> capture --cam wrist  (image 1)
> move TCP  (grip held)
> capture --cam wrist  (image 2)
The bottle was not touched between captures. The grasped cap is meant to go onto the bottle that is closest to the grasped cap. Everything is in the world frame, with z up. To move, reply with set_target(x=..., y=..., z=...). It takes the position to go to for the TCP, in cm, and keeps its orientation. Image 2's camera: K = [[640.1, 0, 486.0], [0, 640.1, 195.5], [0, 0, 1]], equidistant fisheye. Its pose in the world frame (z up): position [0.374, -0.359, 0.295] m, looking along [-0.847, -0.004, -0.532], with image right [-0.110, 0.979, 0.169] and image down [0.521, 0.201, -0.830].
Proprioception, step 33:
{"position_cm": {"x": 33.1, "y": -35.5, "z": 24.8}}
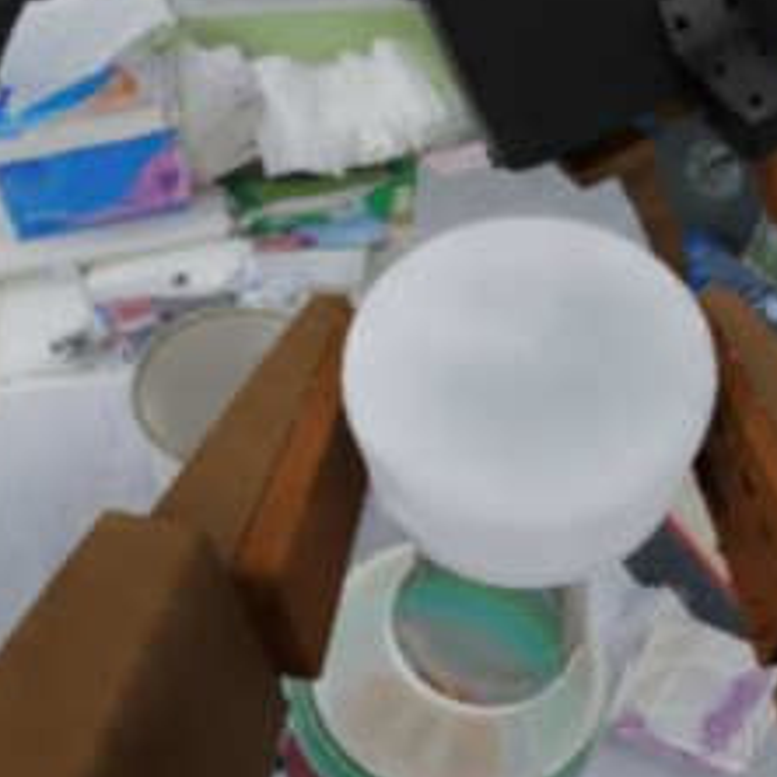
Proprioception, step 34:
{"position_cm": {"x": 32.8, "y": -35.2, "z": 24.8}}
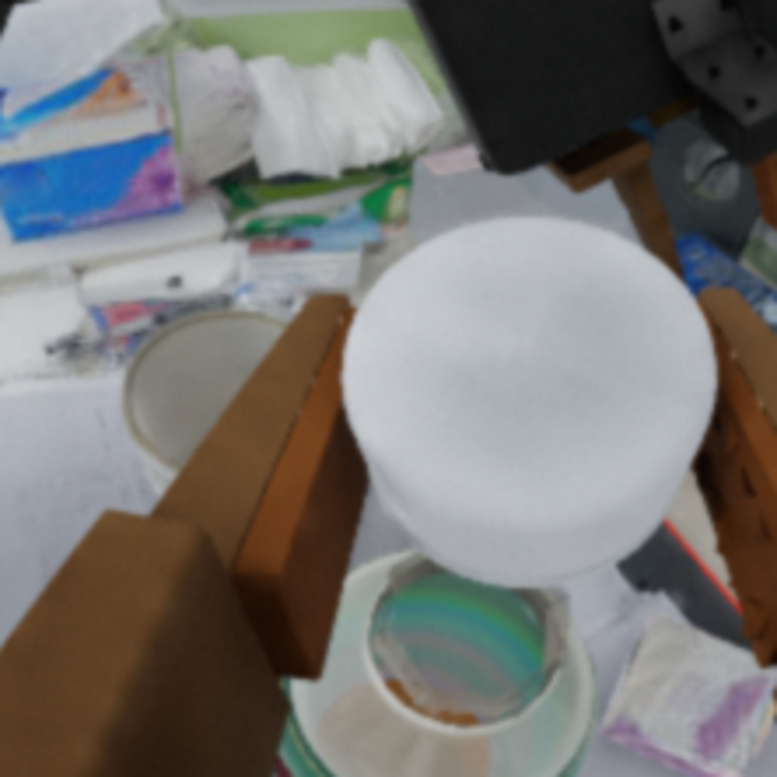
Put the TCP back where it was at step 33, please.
set_target(x=33.1, y=-35.5, z=24.8)

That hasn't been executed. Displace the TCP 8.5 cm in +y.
set_target(x=32.8, y=-26.7, z=24.8)
